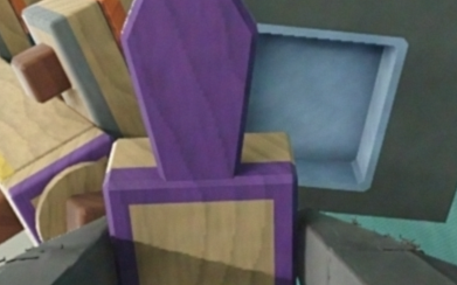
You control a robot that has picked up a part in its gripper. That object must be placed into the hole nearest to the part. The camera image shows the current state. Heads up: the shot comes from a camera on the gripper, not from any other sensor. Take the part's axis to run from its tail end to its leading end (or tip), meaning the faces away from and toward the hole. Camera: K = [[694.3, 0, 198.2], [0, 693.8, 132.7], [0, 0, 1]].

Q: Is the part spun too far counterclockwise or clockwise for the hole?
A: Counterclockwise
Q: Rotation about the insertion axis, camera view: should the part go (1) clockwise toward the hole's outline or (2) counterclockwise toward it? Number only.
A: 1
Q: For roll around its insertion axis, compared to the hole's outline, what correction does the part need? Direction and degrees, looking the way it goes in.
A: Clockwise 9°
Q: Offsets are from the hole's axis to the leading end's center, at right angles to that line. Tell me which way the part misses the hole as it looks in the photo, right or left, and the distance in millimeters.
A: Left, 21.0 millimeters
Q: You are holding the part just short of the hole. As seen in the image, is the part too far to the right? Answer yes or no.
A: No
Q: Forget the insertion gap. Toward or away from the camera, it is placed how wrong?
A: Too far away from the camera
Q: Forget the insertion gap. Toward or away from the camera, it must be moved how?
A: Toward the camera
